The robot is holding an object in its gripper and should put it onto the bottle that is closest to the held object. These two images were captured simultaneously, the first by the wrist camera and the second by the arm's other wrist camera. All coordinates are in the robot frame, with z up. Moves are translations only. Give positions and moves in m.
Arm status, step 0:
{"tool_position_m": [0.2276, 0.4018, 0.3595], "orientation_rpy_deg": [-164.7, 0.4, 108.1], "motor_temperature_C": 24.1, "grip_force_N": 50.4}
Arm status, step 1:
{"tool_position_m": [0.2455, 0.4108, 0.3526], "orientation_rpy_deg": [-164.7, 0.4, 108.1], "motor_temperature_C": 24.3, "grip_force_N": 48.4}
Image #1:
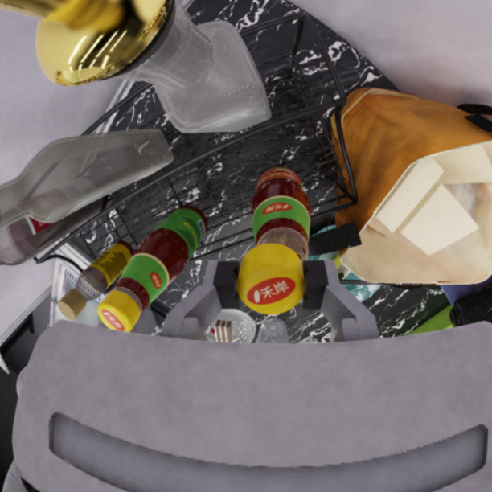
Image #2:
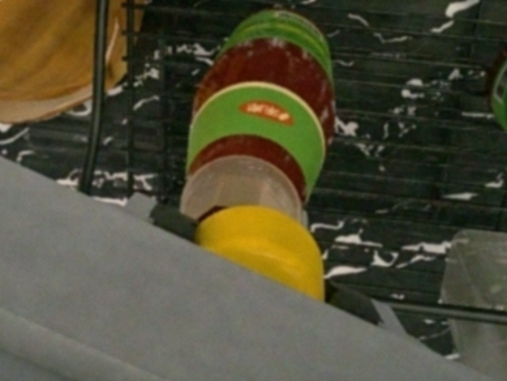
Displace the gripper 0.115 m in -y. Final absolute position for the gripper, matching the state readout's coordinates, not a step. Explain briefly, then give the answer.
Now at [0.2455, 0.4108, 0.3526]
Move by [0.0000, -0.1150, 0.0000]
x: 0.2455 + 0.0000 = 0.2455
y: 0.4108 - 0.1150 = 0.2958
z: 0.3526 + 0.0000 = 0.3526
Final answer: [0.2455, 0.2958, 0.3526]
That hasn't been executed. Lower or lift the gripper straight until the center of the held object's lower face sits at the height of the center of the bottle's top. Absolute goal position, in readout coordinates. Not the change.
[0.2455, 0.4108, 0.3499]
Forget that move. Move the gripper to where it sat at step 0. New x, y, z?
[0.2276, 0.4018, 0.3595]
